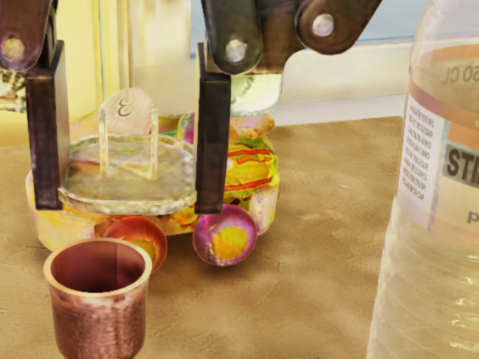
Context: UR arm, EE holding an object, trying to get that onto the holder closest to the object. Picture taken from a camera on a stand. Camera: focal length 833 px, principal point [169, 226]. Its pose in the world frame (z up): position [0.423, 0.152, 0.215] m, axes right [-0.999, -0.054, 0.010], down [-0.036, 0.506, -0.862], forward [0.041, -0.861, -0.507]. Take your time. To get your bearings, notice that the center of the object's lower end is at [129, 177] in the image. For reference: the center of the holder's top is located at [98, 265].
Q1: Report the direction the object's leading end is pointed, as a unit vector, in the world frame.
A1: [0.01, -0.08, -1.00]
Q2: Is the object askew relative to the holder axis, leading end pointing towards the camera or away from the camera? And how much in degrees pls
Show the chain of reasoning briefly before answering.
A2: If it were straight, the object would be seen about 63° from end-on
It's seen about 58° from end-on
Its tail end leans 63 - 58 = 5° towards the camera, so its leading end points away from the camera
Answer: away, 5°
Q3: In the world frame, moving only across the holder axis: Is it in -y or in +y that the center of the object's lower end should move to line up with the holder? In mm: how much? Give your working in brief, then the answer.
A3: Move right ≈ -9.0 mm, along [-0.99, -0.13, 0.00]
Move away from the camera ≈ 2.7 mm, along [0.13, -0.99, 0.00]
y: -9.0 × -0.13 + 2.7 × -0.99 = -1.5 mm
Answer: -y, 1.5 mm
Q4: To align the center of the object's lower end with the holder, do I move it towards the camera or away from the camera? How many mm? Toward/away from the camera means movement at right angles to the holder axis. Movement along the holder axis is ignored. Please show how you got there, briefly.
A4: Leading end at [129, 177], holder at [98, 265]
Gap along the axis ≈ 28.0 mm
Pushed straight on, it lands at [131, 269]
Its miss has a component of 5.5 px towards the camera
Scale that way ≈ 2.01 px/mm
Offset = 5.5 / 2.01 = 2.7 mm
Answer: away, 2.7 mm
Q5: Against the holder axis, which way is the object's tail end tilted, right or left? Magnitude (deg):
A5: 0°
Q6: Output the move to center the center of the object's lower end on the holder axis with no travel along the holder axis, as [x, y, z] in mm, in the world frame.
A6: [9.3, -1.6, 0.0]
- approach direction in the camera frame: [-0.01, 0.86, 0.51]
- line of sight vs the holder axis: 57°
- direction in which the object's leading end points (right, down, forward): [-0.01, 0.82, 0.58]
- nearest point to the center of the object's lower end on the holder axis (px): [94, 174]
